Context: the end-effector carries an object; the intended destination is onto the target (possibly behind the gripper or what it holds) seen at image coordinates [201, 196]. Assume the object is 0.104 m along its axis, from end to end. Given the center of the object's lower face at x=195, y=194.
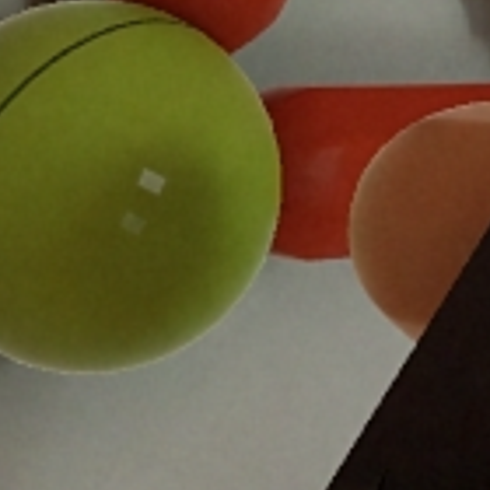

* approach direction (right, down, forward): [-0.70, 0.00, 0.72]
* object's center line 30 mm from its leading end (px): x=444, y=227
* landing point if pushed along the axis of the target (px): x=161, y=191

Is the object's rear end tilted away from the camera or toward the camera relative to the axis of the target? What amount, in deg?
away, 1 degree

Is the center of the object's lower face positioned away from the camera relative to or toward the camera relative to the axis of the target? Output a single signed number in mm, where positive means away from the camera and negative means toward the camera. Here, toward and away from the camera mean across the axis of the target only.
-4.1
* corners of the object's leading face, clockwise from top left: x=71, y=95, x=278, y=50, x=307, y=283, x=106, y=350
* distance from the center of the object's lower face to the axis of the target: 4.1 mm
